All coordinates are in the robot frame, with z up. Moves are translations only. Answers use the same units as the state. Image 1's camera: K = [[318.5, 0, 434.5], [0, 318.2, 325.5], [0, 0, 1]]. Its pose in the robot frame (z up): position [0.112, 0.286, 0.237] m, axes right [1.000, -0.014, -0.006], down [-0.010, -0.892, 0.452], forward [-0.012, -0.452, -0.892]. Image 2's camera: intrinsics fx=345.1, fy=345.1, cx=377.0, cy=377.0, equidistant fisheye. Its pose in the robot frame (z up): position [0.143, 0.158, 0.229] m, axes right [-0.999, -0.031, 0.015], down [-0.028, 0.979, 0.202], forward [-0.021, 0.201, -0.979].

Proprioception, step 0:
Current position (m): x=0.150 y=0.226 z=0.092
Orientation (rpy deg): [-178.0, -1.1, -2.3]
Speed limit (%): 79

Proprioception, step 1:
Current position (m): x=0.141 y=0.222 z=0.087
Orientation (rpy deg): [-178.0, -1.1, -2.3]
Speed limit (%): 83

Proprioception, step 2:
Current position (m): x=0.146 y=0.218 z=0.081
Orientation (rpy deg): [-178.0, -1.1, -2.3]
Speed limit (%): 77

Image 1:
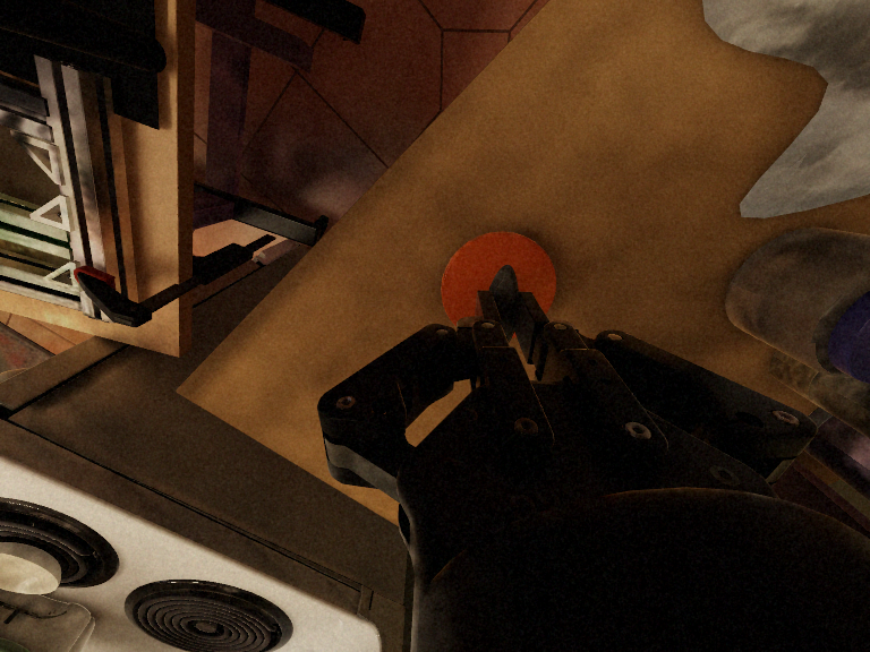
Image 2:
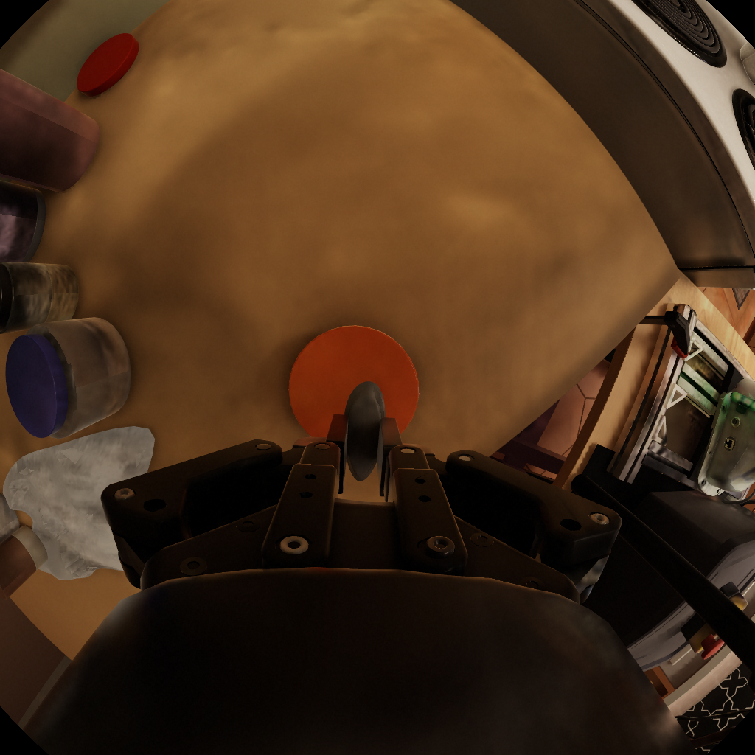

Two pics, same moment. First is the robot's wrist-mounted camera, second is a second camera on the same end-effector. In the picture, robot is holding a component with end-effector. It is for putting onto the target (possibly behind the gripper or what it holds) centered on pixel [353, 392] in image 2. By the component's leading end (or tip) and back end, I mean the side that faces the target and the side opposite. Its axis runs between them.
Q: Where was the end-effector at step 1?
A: x=0.141 y=0.222 z=0.087
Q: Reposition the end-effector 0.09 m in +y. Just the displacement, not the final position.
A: x=0.000 y=0.090 z=0.000
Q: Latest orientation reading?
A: [-178.0, -1.1, -2.3]
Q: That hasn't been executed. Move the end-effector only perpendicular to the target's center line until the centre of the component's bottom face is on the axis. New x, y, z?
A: x=0.154 y=0.210 z=0.081
